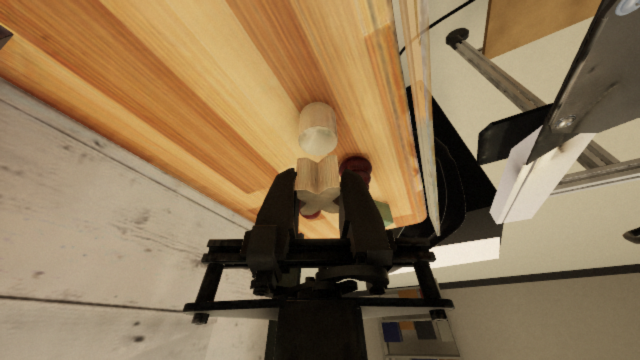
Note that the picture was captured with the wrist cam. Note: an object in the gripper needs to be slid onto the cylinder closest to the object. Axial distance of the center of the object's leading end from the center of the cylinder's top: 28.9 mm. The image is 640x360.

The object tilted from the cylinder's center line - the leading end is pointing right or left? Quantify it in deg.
0.1° right
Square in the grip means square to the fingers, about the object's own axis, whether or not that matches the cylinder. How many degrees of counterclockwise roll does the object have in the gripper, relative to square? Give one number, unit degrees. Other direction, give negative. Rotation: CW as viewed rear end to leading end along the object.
6.6
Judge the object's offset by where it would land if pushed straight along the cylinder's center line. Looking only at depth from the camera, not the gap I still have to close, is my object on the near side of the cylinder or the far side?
It's on the near side.
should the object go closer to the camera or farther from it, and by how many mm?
farther from the camera, 1.6 mm
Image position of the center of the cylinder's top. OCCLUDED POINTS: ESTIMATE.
(318,142)
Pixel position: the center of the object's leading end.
(318,170)
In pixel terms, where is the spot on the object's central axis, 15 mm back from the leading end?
(319,189)
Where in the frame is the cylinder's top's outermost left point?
(298,142)
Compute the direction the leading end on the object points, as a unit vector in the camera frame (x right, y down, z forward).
[-0.01, -0.75, 0.66]
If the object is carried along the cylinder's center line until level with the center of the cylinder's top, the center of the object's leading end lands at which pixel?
(318,140)
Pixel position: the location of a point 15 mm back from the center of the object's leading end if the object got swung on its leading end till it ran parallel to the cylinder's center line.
(319,190)
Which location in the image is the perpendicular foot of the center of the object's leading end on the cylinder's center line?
(318,172)
